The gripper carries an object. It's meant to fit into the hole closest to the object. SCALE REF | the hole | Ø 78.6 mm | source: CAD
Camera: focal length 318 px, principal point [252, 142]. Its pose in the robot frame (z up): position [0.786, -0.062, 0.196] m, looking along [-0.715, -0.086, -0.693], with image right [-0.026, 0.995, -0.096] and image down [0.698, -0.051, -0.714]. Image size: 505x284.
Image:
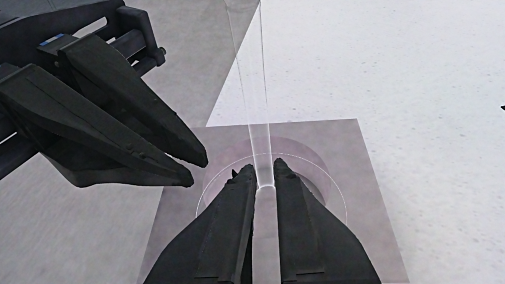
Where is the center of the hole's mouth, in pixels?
[265, 179]
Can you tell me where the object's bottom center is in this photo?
[269, 211]
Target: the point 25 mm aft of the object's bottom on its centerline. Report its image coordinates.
[266, 183]
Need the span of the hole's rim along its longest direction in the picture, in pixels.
129
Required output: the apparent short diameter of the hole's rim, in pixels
101
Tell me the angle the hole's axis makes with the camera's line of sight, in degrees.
39
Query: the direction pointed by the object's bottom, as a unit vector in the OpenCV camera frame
[0.09, 0.68, 0.73]
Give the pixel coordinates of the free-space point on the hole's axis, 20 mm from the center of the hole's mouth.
[263, 157]
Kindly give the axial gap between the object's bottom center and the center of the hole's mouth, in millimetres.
10
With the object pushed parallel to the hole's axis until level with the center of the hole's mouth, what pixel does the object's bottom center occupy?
[270, 222]
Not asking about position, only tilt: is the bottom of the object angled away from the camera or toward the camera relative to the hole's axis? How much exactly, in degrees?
3 degrees away
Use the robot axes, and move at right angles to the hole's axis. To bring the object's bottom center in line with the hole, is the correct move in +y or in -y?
-y
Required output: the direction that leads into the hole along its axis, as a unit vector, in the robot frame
[0.00, 0.00, -1.00]
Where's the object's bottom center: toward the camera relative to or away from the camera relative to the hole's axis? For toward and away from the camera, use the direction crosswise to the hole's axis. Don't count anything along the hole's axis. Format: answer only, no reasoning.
toward
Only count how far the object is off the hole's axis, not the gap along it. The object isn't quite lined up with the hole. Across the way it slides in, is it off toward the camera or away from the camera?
toward
